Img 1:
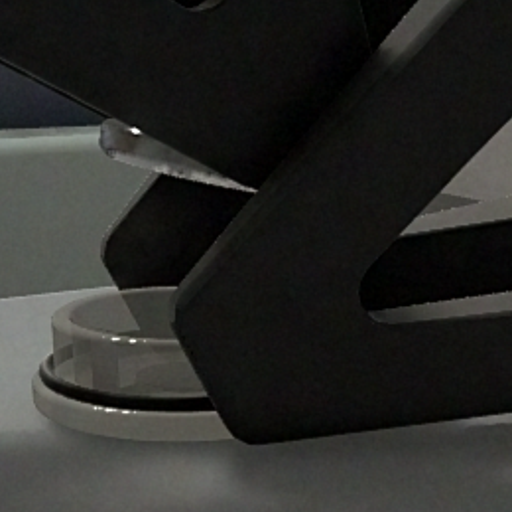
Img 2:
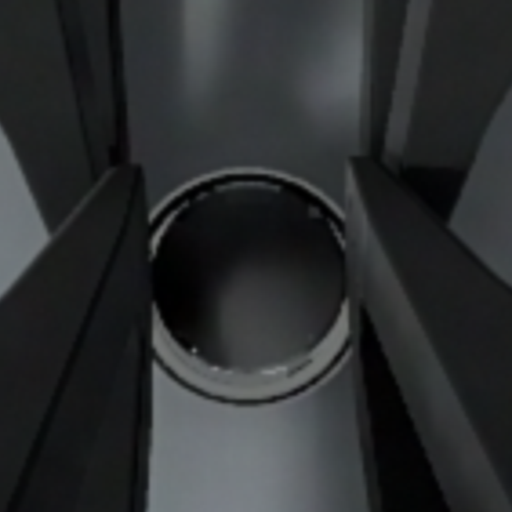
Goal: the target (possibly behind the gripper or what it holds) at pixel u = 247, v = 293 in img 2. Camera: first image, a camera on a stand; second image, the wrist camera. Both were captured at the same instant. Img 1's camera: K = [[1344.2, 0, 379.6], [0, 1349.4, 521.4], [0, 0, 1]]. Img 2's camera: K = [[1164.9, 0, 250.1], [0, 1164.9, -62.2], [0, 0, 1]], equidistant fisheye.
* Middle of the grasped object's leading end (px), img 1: (205, 175)
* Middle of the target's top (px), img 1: (185, 311)
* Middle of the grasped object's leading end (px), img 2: (249, 280)
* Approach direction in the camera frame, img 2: [-0.02, 0.23, 0.97]
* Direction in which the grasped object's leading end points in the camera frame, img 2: [0.00, 0.43, 0.90]
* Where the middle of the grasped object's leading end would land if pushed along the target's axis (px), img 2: (247, 273)
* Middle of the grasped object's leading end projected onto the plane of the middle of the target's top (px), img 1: (208, 309)
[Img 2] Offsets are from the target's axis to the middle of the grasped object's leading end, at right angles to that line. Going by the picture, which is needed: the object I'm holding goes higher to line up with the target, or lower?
lower
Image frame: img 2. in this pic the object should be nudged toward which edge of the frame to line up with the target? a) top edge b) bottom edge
b
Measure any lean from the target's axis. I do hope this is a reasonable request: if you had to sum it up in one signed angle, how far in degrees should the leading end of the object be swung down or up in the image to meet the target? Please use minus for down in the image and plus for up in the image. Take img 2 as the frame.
+12°
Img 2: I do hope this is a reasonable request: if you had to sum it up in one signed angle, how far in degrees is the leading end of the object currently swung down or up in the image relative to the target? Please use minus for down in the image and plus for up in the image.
-12°
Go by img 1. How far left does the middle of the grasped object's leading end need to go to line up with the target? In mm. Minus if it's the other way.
2.2
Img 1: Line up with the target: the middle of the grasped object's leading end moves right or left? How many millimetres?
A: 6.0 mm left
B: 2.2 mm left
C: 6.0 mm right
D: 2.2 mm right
B
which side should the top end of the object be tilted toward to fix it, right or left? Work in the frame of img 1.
left
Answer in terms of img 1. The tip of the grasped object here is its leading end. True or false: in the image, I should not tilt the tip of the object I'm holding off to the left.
True
